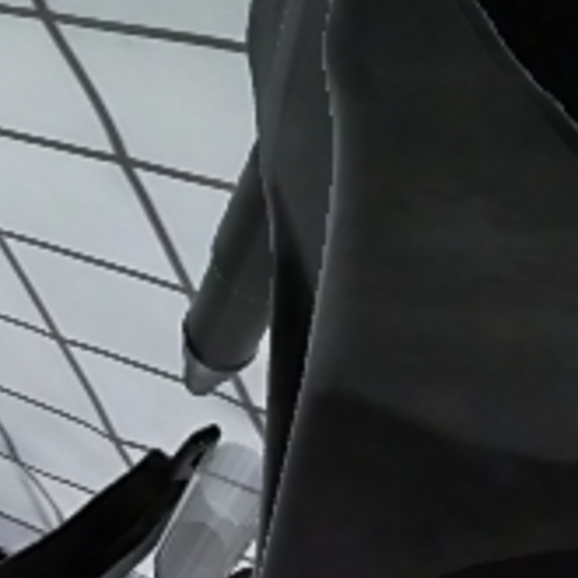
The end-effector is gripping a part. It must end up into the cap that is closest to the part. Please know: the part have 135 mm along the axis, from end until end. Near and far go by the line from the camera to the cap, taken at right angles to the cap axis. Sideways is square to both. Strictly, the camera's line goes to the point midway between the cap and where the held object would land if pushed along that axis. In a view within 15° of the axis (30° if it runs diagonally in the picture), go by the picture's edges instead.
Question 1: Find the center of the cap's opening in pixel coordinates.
[238, 484]

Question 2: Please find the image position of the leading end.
[197, 382]

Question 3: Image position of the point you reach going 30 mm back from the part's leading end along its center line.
[243, 284]

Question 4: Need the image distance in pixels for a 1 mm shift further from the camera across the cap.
8.0

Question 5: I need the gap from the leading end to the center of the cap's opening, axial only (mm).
6.8 mm

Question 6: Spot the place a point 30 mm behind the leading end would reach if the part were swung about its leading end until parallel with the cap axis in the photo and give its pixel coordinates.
[241, 287]

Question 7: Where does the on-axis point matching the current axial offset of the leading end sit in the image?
[248, 467]

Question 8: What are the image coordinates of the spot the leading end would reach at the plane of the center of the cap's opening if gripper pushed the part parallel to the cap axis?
[189, 401]

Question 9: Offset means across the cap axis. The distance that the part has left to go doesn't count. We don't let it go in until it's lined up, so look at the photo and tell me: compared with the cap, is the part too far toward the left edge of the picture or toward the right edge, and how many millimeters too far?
Toward the left edge, 9.2 mm

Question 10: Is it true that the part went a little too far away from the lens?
Yes

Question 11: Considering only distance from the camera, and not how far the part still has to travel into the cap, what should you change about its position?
Move it closer to the camera
